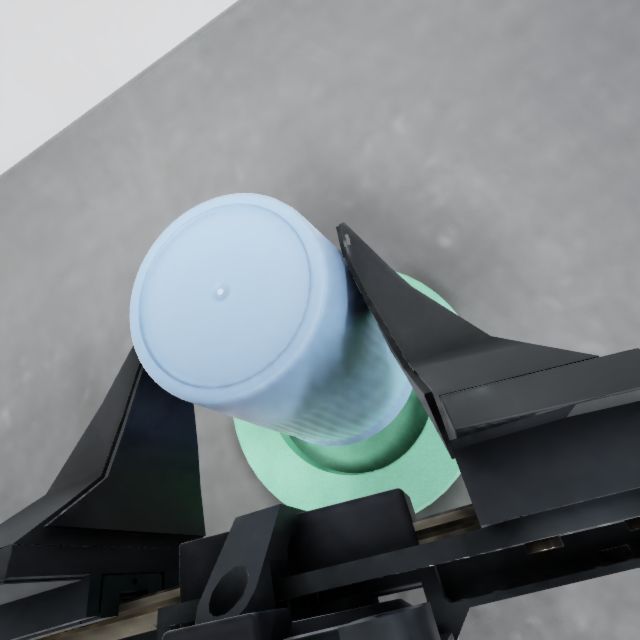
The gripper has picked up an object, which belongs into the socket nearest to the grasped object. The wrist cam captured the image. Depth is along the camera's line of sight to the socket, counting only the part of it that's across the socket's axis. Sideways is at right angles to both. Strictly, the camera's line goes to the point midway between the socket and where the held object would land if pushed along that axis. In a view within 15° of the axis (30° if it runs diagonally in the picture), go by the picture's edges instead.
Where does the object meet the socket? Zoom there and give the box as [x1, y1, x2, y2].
[190, 240, 530, 580]
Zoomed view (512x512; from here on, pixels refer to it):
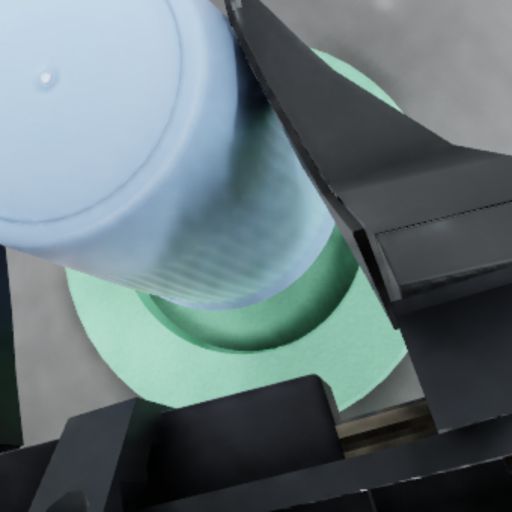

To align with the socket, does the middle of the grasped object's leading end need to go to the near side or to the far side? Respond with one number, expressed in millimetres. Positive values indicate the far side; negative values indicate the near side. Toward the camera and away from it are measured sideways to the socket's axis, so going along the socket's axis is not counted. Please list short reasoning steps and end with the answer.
Leading end at [214, 178], socket at [234, 219]
Gap along the axis ≈ 11.0 mm
Pushed straight in, it lands at [222, 184]
Its miss has a component of 27.2 px to the far side
Scale that way ≈ 2.77 px/mm
Offset = 27.2 / 2.77 = 9.8 mm
So: -9.8

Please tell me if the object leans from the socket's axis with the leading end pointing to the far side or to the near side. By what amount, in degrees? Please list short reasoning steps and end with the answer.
If it were straight, the object would be seen about 19° from end-on
It's seen about 18° from end-on
Its rear end leans 19 - 18 = 1° to the near side, so its leading end points to the far side
So: Far side, 1°

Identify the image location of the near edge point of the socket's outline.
[352, 283]

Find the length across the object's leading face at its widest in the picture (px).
252 px

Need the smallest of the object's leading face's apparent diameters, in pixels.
239 px

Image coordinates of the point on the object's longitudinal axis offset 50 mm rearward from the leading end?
[162, 146]

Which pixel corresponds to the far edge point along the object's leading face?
[116, 127]

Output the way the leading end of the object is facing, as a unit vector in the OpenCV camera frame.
[0.30, 0.26, 0.92]
